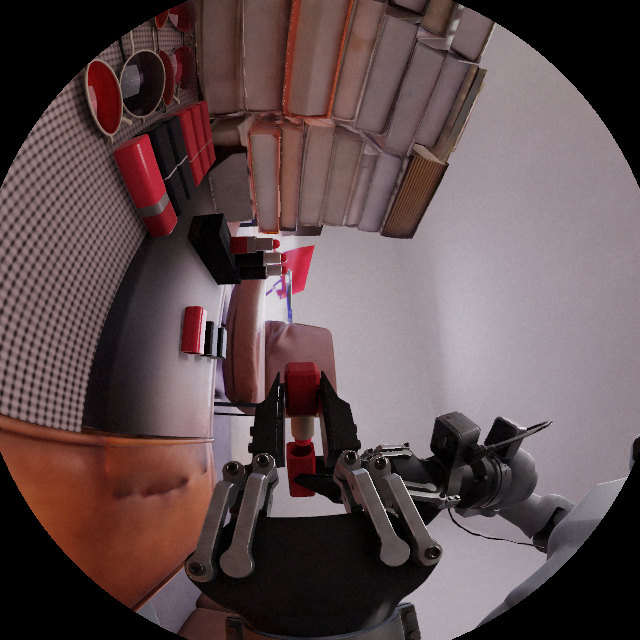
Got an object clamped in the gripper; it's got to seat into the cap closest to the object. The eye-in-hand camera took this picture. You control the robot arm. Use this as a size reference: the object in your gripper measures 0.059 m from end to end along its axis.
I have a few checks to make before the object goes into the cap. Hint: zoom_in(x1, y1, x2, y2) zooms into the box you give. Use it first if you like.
zoom_in(250, 370, 360, 480)
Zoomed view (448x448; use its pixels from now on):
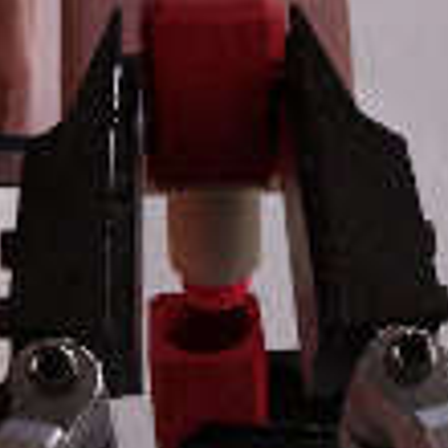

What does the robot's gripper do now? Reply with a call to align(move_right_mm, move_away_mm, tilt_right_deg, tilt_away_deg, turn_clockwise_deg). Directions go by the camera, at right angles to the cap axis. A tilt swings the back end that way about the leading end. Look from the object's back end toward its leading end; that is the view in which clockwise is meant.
align(-2.1, 4.3, 0, 0, 0)
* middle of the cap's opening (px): (205, 324)
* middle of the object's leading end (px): (216, 301)
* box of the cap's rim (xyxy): [159, 298, 251, 353]
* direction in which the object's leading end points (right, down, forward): [-0.01, 0.99, 0.14]
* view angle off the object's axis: 52 degrees
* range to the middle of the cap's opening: 18.3 cm
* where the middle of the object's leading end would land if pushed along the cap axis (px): (217, 339)
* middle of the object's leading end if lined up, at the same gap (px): (203, 287)
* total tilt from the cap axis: 0 degrees
